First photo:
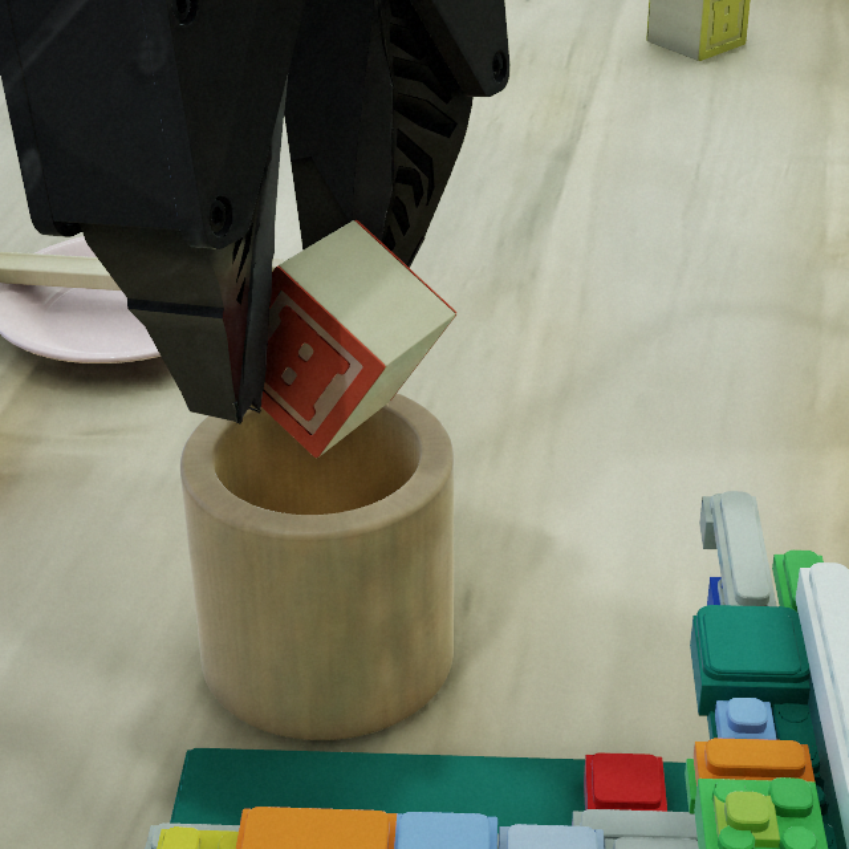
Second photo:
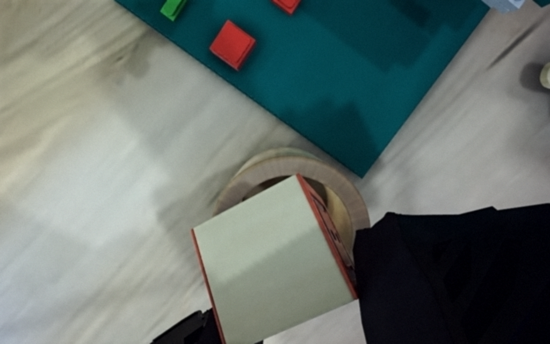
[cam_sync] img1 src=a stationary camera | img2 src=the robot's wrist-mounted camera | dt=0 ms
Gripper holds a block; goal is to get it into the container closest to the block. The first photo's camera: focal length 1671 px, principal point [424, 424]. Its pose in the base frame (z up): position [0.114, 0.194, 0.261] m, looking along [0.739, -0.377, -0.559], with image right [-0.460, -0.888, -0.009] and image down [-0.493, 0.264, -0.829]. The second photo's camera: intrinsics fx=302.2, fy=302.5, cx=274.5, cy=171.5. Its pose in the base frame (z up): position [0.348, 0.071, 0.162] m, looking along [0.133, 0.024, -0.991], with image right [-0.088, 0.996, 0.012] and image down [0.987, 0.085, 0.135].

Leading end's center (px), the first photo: [304, 382]
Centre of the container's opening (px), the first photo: [317, 450]
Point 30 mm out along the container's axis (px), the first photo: [310, 329]
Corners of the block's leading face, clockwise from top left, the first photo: [213, 362], [293, 311], [390, 401], [316, 459]
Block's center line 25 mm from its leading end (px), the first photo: [360, 302]
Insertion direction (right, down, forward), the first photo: [0.01, 0.83, 0.56]
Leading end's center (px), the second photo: [297, 262]
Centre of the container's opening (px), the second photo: [290, 236]
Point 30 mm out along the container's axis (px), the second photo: [298, 277]
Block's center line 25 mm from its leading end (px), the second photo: [269, 260]
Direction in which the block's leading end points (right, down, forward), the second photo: [0.33, 0.29, 0.90]
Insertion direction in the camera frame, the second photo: [-0.01, -0.13, 0.99]
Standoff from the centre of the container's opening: 1.67 cm
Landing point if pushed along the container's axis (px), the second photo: [293, 242]
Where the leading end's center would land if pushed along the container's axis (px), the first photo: [308, 448]
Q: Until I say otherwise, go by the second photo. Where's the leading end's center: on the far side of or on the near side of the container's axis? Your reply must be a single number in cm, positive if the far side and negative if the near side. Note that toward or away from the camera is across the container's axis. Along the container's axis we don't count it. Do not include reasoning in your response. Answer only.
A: +0.21
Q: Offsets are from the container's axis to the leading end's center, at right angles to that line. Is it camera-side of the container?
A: No.
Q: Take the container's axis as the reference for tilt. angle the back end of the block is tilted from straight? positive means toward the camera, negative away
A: +29°
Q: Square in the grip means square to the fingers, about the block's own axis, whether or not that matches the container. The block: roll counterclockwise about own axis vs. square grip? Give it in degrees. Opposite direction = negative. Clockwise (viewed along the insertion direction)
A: 0
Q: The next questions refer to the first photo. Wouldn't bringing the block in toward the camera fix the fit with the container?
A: Yes
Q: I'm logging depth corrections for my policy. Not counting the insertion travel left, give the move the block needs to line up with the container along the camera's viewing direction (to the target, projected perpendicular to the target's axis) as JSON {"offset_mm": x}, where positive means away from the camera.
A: {"offset_mm": -1.2}
